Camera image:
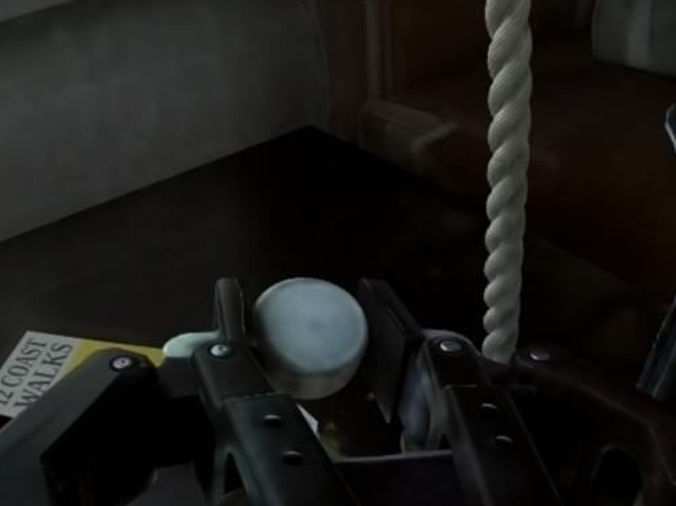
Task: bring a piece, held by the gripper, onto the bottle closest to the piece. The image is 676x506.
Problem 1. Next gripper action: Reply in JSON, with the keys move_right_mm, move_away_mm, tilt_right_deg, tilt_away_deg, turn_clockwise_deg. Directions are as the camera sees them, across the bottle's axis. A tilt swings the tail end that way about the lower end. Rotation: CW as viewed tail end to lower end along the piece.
{"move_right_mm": -8.6, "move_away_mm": 1.6, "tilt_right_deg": -10, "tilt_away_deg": 16, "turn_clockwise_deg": 0}
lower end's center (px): (302, 348)
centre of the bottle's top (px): (277, 431)
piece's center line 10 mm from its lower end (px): (309, 327)
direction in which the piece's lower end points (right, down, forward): [-0.03, 0.71, 0.70]
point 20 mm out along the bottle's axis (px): (272, 386)
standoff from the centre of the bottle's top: 34.8 mm
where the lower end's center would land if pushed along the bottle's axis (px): (307, 433)
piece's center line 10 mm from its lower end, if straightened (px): (301, 319)
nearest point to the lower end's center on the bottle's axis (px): (268, 347)
